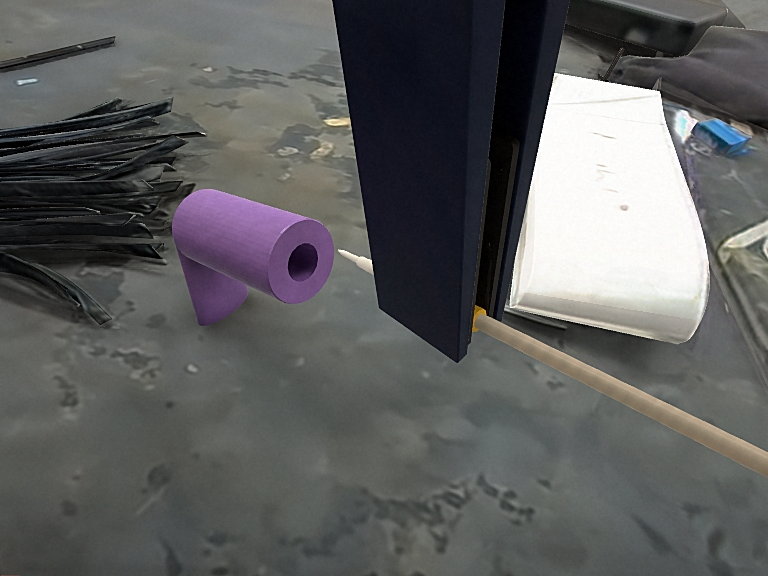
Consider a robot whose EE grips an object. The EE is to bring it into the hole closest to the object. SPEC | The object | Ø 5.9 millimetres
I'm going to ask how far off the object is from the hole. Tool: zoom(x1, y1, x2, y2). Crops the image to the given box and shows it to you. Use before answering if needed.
zoom(270, 170, 400, 300)
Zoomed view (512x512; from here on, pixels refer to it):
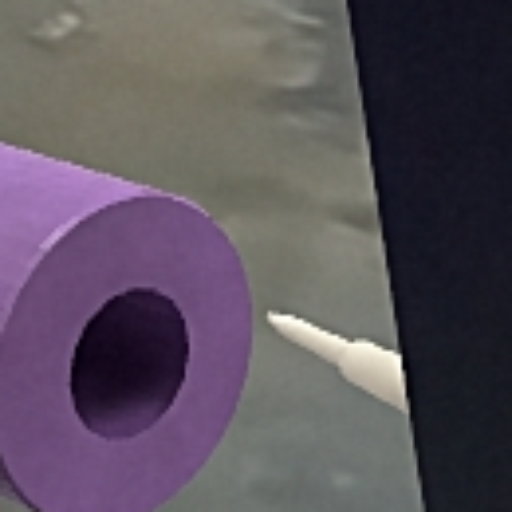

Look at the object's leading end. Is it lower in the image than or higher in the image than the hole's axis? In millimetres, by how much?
Higher, 7.0 mm

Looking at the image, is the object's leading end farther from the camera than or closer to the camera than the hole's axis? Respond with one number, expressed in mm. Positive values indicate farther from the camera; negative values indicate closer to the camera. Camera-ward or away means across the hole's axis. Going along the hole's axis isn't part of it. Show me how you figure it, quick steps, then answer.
Leading end at (269, 317), hole at (131, 364)
Gap along the axis ≈ 6.0 mm
Pushed straight in, it lands at (215, 298)
Its miss has a component of 56.7 px farther from the camera
Scale that way ≈ 9.1 px/mm
Offset = 56.7 / 9.1 = 6.2 mm
=> 6.2

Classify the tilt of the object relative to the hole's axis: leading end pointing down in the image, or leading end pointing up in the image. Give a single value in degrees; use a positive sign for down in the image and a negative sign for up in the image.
-6

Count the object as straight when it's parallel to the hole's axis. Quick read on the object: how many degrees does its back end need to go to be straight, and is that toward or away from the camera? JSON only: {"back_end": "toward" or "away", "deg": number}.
{"back_end": "away", "deg": 4}

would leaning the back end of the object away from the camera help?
yes

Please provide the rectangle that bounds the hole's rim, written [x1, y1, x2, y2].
[70, 288, 188, 439]

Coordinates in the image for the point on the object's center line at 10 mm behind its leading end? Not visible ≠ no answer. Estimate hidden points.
(356, 360)

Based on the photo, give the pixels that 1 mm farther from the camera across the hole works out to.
9.4

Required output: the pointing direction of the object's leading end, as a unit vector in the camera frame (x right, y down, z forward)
[-0.70, -0.37, 0.62]

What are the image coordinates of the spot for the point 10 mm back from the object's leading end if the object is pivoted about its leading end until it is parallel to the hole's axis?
(366, 350)

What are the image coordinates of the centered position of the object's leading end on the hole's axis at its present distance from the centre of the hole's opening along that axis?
(185, 385)
